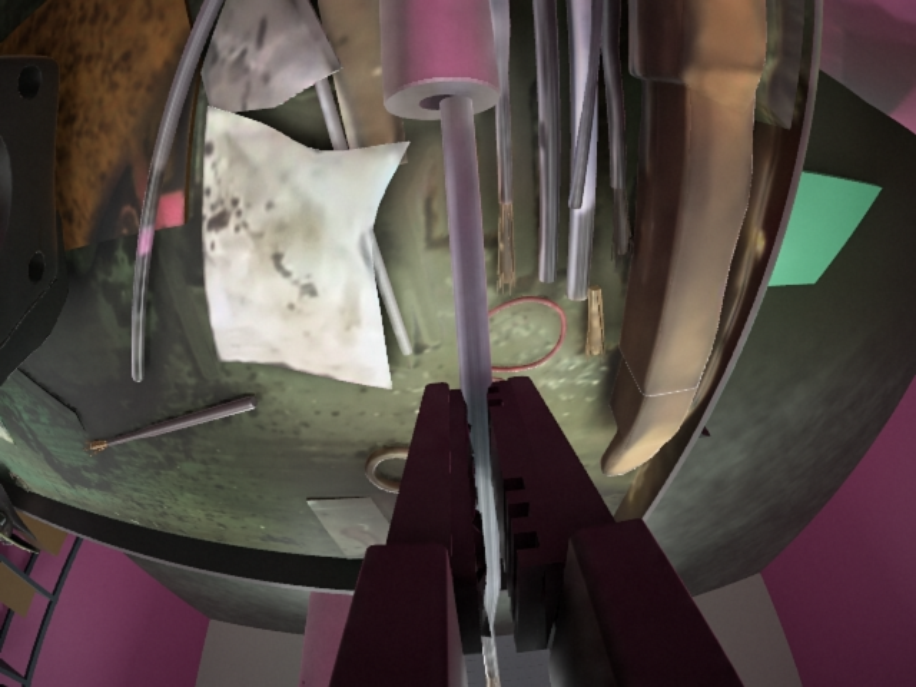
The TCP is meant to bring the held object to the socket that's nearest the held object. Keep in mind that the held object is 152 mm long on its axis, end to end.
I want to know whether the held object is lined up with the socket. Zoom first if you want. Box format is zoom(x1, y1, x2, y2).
zoom(330, 50, 580, 300)
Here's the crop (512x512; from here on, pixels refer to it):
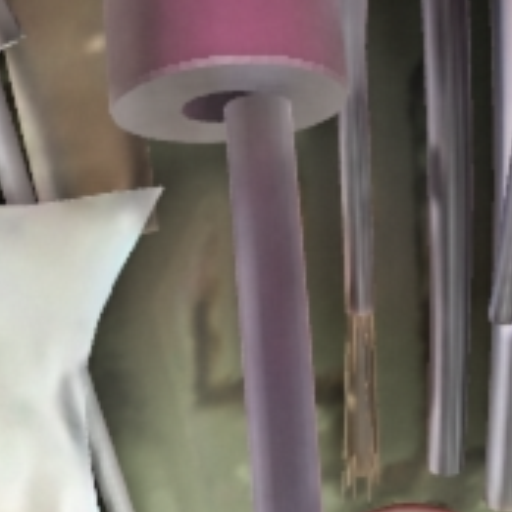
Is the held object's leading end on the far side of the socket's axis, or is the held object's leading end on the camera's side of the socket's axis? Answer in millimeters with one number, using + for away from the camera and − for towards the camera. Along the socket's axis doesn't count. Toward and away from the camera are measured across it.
-2.1
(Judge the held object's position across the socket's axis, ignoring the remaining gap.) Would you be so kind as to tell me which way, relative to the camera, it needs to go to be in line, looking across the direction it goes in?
Away from the camera
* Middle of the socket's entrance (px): (229, 107)
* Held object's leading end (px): (257, 105)
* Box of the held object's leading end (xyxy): [224, 93, 290, 116]
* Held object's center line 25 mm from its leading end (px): (285, 436)
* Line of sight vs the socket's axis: 70°
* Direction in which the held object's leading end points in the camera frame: [-0.08, -0.97, -0.22]
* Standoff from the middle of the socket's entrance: 0.8 mm
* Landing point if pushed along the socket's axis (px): (256, 95)
